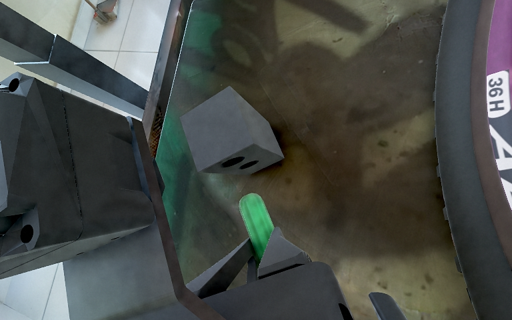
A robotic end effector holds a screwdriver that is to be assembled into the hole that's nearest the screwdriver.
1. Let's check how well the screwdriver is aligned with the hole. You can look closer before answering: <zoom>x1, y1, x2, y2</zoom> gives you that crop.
<zoom>170, 140, 290, 260</zoom>
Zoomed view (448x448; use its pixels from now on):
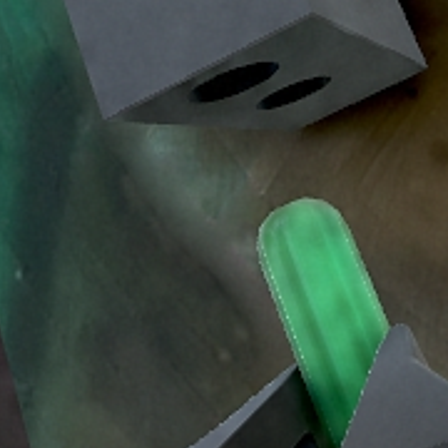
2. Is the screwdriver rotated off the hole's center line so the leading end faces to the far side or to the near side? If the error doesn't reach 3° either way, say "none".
none
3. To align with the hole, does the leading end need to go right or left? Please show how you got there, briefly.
Leading end at (288, 203), hole at (233, 83)
Gap along the axis ≈ 27.2 mm
Pushed straight in, it lands at (243, 86)
Its miss has a component of 8.1 px right
Scale that way ≈ 4.7 px/mm
Offset = 8.1 / 4.7 = 1.7 mm
So: left
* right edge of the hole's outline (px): (279, 65)
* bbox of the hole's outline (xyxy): [186, 61, 279, 103]
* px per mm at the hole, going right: 4.8
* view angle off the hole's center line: 75°
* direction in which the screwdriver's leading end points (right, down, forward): [-0.38, -0.89, 0.25]
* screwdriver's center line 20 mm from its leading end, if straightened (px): (323, 296)
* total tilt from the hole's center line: 2°
